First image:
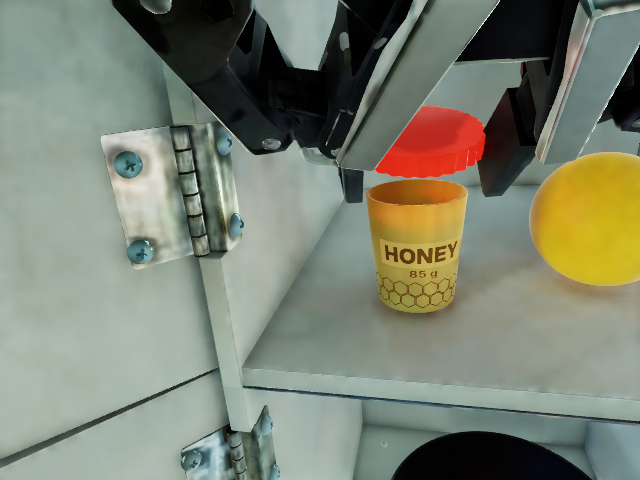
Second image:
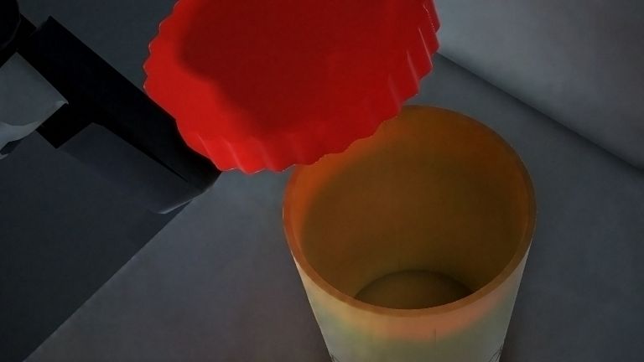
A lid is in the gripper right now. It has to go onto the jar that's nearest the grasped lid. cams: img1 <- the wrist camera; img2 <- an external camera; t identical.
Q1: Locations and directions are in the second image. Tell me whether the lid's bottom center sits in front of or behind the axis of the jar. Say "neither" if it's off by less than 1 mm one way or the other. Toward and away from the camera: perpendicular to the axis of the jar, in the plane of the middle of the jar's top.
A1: Behind

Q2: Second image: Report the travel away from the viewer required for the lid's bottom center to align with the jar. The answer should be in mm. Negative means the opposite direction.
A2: -15.5

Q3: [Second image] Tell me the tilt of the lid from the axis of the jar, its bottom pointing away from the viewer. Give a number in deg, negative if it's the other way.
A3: -9

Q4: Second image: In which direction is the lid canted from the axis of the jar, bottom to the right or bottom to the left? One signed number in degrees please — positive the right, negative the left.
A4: 13

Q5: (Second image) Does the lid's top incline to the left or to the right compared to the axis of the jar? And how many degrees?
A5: 13 degrees left

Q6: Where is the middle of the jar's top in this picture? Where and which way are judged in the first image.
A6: (415, 191)

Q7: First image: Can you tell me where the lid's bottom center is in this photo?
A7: (415, 147)

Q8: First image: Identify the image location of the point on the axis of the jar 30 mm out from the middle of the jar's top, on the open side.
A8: (415, 123)

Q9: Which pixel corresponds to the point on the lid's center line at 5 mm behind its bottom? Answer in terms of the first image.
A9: (416, 135)

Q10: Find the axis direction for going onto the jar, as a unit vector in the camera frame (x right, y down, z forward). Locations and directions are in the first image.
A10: [0.08, 0.93, 0.36]

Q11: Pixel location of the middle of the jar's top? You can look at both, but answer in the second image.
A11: (408, 204)

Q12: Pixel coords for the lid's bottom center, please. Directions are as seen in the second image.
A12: (296, 62)

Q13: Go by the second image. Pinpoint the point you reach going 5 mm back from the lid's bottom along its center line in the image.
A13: (287, 40)

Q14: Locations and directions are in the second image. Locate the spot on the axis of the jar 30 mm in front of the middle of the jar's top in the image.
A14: (403, 100)

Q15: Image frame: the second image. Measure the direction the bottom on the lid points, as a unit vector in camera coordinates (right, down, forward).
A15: [0.31, 0.64, 0.70]

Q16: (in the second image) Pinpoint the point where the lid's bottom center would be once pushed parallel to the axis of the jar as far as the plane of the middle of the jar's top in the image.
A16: (310, 144)

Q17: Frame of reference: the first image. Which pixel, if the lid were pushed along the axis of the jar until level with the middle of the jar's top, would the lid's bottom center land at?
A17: (415, 206)

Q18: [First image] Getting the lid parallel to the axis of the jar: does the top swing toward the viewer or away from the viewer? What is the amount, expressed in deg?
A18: 15 degrees away

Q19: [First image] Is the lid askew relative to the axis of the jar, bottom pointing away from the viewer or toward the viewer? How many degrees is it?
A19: 15 degrees away

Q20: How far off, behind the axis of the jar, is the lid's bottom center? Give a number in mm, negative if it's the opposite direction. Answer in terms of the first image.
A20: -22.7

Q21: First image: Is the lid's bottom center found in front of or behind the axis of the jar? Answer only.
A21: In front
